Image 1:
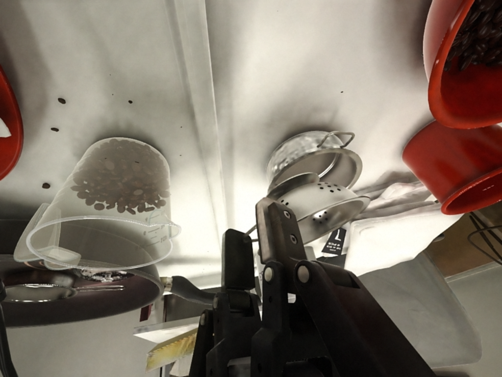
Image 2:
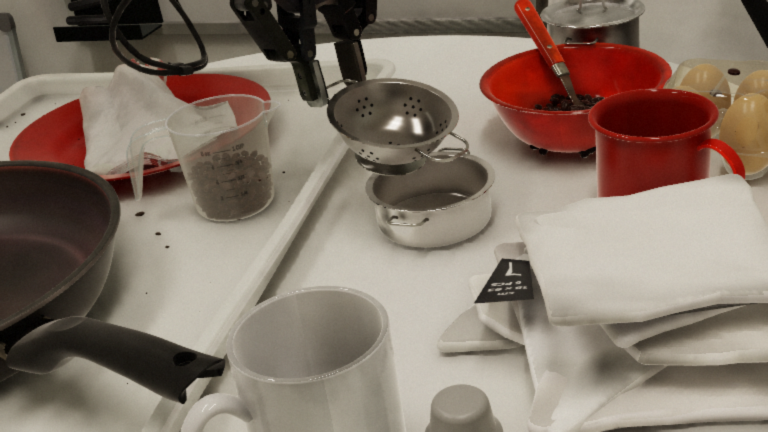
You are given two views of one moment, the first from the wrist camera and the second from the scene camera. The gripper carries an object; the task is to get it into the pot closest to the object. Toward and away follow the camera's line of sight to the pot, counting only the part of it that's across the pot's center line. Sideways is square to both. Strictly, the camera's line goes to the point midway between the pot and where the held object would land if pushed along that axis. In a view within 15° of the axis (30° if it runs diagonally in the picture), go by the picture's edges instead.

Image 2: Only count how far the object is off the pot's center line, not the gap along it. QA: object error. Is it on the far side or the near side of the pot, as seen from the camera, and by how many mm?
Far side, 22.4 mm
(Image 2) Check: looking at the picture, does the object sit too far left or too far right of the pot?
Too far left
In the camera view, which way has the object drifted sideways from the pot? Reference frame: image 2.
To the left
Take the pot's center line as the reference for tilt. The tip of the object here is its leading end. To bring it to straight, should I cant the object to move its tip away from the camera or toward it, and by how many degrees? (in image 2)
Tip toward the camera, 10°
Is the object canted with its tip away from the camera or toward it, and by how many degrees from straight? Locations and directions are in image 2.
Tip away from the camera, 10°
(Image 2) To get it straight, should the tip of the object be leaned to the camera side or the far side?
Lean it 10° to the camera side.
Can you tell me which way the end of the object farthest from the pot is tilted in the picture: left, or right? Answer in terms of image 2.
Right
